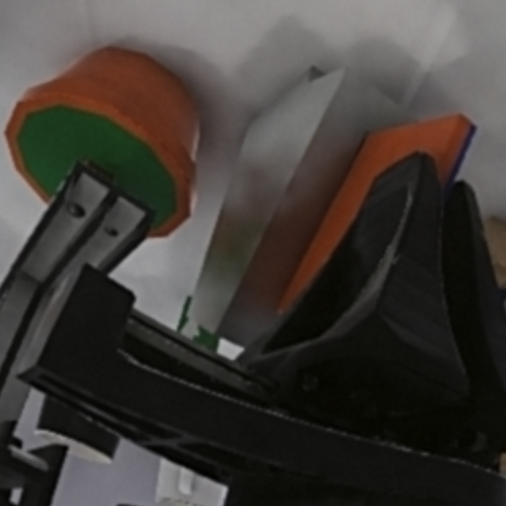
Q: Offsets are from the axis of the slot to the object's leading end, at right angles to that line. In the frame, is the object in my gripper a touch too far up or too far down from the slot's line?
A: up
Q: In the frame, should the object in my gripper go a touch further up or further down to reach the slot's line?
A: down
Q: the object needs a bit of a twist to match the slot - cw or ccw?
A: ccw
